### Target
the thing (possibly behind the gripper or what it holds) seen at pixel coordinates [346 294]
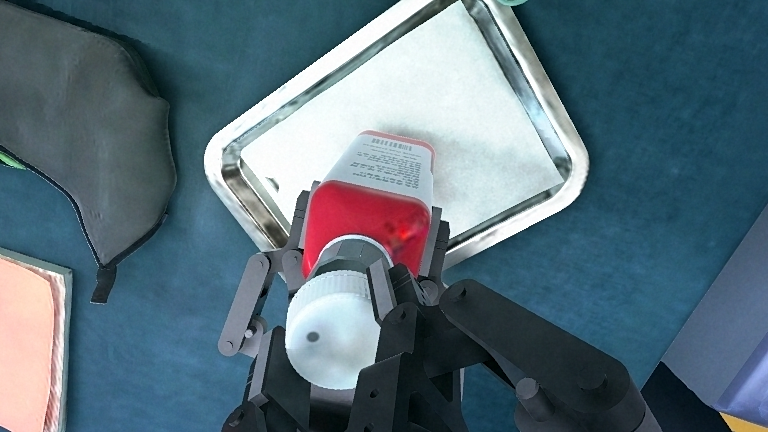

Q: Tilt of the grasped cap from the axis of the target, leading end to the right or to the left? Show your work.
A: Leading end at (341, 316)
10 mm back along its center line: (343, 332)
If it were straight, that would be at (336, 332)
The difference has a component of 6.2 px to the right
At about 2.75 px/mm, that's 6.2 / 2.75 = 2.3 mm
Its tail end leans asin(2.3 / 10) = 13° that way, so its leading end points to the left
Answer: left

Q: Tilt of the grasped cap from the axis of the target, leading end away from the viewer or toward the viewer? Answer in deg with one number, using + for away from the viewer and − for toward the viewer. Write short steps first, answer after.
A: Leading end at (341, 316)
10 mm back along its center line: (343, 332)
If it were straight, that would be at (336, 332)
The difference has a component of 1.9 px toward the viewer
At about 2.26 px/mm, that's 1.9 / 2.26 = 0.8 mm
Its tail end leans asin(0.8 / 10) = 5° that way, so its leading end points away from the viewer
Answer: 5

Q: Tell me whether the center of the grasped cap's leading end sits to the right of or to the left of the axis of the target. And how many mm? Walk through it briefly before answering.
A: Leading end at (341, 316), target at (346, 294)
Gap along the axis ≈ 13.3 mm
Pushed straight on, it lands at (347, 298)
Its miss has a component of 2.4 px to the right
Scale that way ≈ 2.46 px/mm
Offset = 2.4 / 2.46 = 1.0 mm
Answer: 1.0 mm right
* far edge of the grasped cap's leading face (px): (327, 360)
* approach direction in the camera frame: [0.11, -0.37, 0.92]
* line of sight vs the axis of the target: 33°
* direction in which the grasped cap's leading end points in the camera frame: [-0.13, -0.36, 0.92]
